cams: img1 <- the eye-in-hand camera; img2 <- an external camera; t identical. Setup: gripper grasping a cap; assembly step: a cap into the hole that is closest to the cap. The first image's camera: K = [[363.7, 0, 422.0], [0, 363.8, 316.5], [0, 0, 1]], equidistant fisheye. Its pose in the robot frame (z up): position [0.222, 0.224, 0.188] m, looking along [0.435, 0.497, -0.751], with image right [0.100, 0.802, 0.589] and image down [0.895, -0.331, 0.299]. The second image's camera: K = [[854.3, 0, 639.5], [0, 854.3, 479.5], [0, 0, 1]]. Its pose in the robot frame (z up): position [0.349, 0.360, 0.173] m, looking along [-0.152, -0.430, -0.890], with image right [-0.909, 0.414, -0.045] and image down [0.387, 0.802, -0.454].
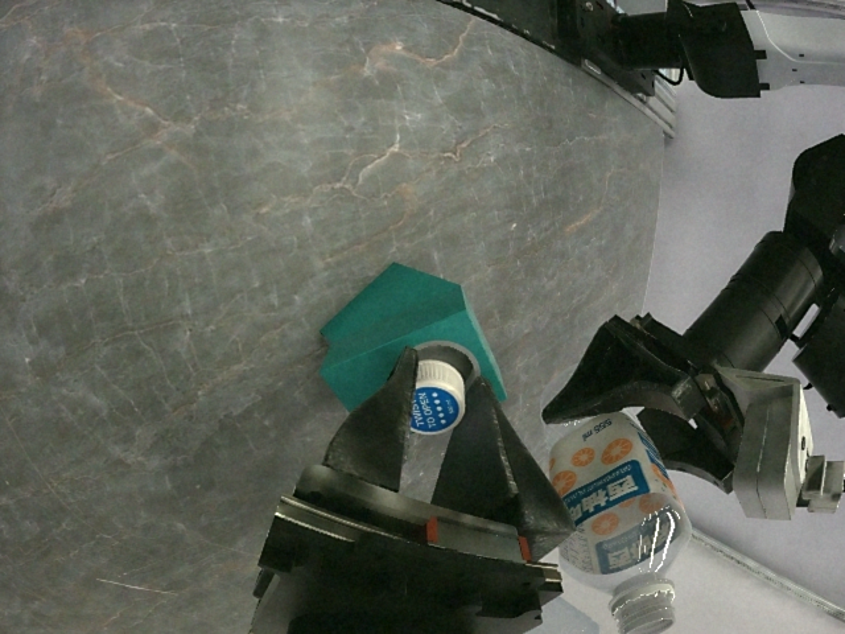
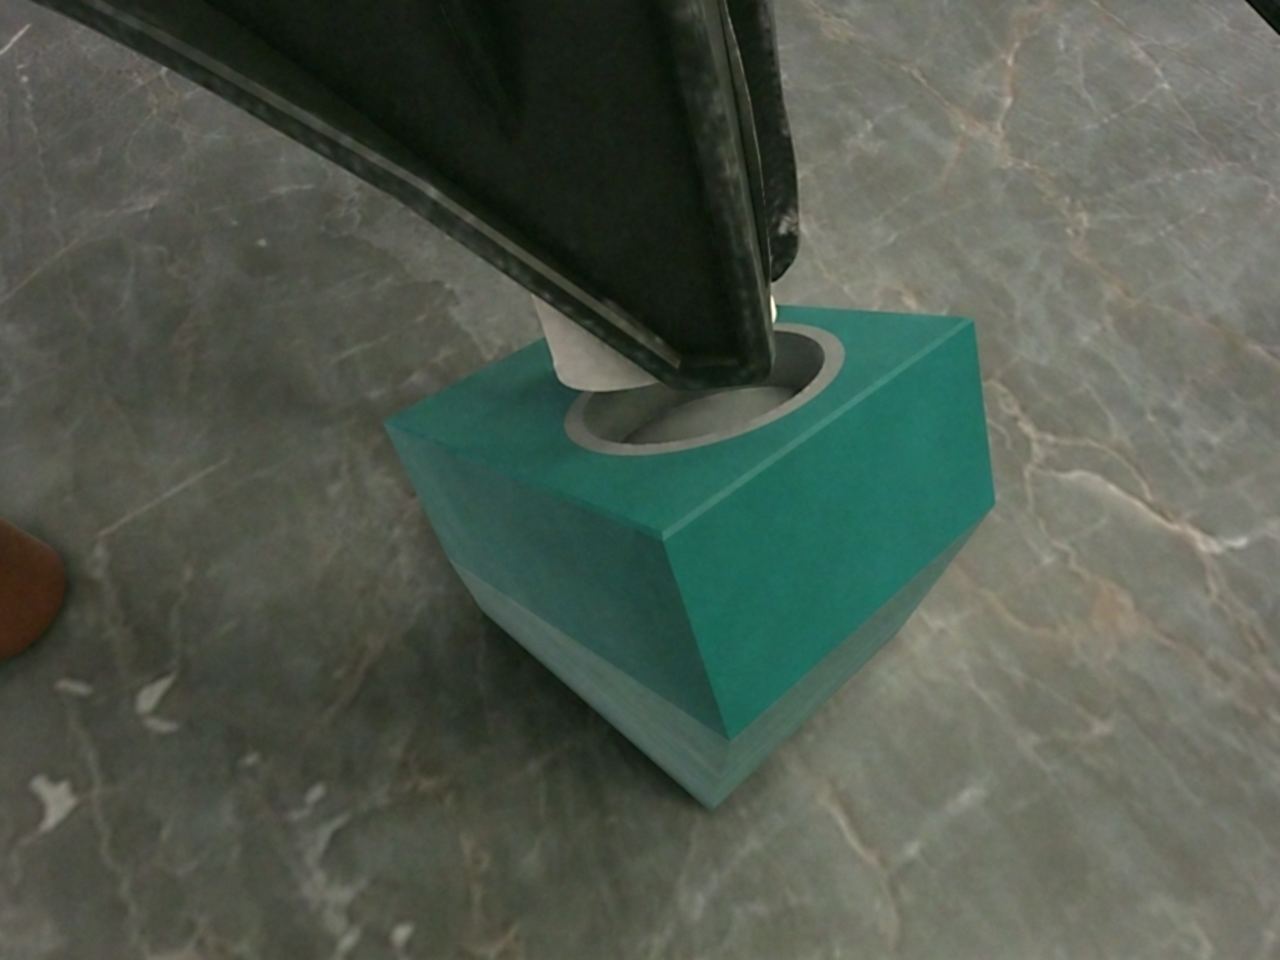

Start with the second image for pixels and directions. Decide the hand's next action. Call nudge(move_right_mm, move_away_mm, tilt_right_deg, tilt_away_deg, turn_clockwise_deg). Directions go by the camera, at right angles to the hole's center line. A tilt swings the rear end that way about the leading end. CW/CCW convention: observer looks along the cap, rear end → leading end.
nudge(3.0, -3.6, 0, -1, 0)
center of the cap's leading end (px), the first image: [429, 388]
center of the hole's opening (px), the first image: [438, 376]
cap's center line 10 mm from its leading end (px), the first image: [429, 402]
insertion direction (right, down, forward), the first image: [0.02, -0.44, 0.90]
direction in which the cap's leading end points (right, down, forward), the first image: [0.03, -0.43, 0.90]
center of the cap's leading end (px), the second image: [665, 341]
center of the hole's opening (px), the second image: [700, 382]
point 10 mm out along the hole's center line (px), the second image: [680, 312]
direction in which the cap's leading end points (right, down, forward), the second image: [0.28, 0.86, 0.44]
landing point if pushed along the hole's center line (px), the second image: [676, 379]
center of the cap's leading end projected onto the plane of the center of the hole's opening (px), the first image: [429, 380]

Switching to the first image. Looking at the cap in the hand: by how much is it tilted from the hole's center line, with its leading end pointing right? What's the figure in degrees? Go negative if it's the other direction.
1

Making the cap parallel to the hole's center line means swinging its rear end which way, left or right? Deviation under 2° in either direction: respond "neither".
neither
